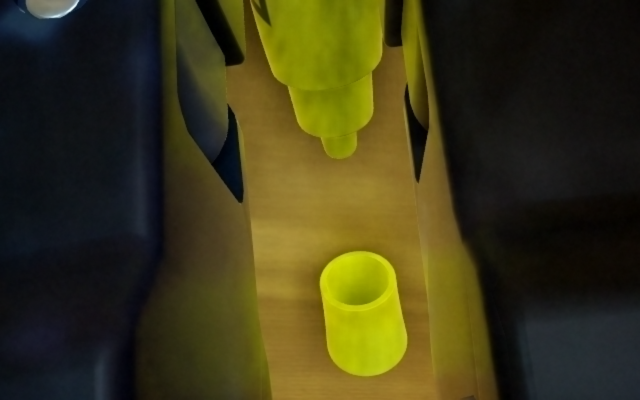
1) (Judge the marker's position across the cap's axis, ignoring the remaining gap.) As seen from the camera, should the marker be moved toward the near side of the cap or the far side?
far
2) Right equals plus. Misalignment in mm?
1 mm
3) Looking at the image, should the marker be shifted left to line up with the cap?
Yes
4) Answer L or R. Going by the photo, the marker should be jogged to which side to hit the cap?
L
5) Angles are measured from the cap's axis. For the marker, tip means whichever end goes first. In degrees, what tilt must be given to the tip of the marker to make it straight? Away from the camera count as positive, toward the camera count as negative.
-2°
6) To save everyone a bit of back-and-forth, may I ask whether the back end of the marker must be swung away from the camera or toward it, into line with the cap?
Away
